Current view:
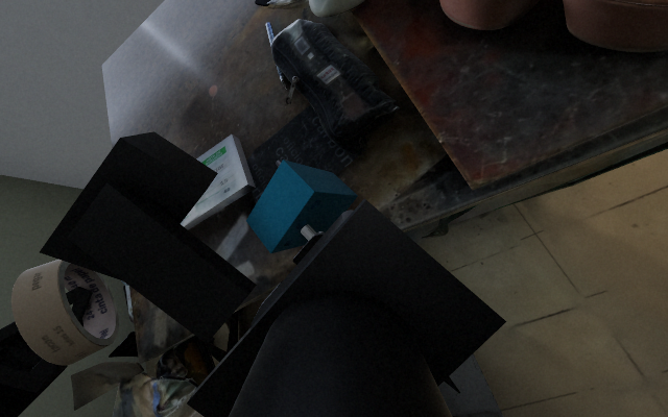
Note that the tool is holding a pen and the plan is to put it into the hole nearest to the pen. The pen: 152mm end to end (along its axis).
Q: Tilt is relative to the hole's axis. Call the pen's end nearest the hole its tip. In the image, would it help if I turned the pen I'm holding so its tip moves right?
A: Yes

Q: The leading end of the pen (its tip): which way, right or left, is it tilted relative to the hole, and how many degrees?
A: Left, 2°
